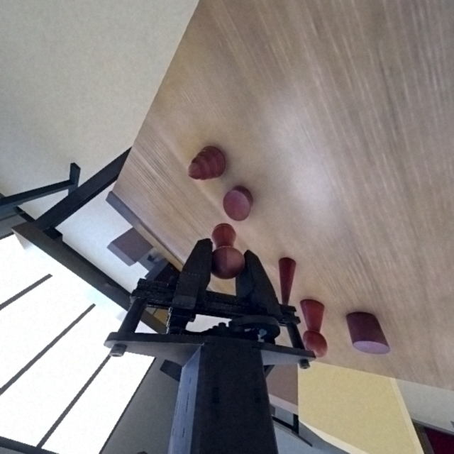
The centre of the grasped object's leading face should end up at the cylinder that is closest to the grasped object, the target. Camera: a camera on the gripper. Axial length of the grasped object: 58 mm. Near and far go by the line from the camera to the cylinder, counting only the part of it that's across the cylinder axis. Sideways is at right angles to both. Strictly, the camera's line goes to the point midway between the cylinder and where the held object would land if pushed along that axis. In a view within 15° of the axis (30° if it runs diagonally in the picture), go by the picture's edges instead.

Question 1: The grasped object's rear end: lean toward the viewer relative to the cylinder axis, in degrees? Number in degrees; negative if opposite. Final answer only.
+20

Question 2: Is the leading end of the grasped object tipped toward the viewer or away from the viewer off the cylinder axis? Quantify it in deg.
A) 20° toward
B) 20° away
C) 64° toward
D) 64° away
B

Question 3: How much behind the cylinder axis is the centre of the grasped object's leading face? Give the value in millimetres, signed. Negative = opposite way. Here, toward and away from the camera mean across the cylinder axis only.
+11

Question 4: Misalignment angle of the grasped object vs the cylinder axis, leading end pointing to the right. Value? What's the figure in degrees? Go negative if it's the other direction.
-18

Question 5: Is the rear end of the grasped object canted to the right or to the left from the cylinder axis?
right

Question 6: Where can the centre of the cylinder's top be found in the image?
(235, 207)

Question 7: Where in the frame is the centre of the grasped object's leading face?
(223, 232)

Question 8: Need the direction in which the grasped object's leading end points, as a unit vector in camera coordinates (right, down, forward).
[-0.07, -0.48, 0.88]

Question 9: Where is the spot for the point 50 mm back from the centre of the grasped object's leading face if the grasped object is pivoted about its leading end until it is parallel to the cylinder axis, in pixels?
(200, 270)

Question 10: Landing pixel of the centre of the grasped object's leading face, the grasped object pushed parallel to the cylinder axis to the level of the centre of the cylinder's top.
(234, 215)
